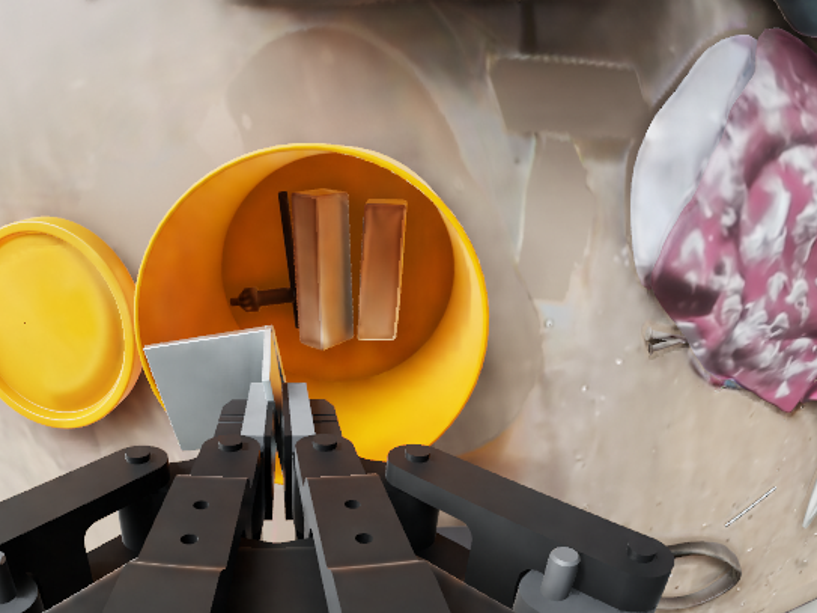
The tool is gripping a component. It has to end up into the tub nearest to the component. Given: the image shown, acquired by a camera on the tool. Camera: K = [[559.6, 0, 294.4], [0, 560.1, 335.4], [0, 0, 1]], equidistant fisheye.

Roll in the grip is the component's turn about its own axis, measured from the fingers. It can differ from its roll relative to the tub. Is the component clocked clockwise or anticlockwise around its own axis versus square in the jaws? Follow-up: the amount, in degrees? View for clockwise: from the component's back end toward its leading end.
anticlockwise, 12 degrees
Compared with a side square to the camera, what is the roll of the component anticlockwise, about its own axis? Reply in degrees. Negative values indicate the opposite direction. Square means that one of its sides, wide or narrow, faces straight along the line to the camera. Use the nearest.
25
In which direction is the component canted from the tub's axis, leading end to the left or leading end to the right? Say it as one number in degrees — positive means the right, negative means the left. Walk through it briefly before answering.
Leading end at (223, 391)
20 mm back along its center line: (216, 425)
If it were straight, that would be at (201, 421)
The difference has a component of 13.7 px to the right
At about 3.32 px/mm, that's 13.7 / 3.32 = 4.1 mm
Its back end leans asin(4.1 / 20) = 12° that way, so its leading end points to the left
Answer: -12
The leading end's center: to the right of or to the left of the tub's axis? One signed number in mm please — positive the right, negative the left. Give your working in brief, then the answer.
Leading end at (223, 391), tub at (303, 332)
Gap along the axis ≈ 7.8 mm
Pushed straight in, it lands at (230, 381)
Its miss has a component of 74.1 px to the left
Scale that way ≈ 3.07 px/mm
Offset = 74.1 / 3.07 = 24.1 mm
Answer: -24.1
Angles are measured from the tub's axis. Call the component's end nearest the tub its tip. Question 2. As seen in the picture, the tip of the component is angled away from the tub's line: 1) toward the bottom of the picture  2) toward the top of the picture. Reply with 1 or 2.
2
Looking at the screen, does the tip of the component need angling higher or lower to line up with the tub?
Lower
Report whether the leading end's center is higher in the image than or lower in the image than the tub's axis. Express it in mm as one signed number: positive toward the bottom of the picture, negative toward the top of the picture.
18.7
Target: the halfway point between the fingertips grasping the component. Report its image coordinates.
(278, 425)
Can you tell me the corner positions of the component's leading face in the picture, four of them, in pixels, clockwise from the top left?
(145, 345), (272, 321), (298, 434), (181, 452)
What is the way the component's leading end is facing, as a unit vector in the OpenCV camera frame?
[-0.01, -0.39, 0.92]
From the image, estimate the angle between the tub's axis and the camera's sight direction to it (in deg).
22 degrees
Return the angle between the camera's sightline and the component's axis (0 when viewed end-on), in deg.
29 degrees
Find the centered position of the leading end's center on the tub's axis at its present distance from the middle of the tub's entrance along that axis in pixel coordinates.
(298, 341)
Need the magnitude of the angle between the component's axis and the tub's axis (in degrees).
12 degrees
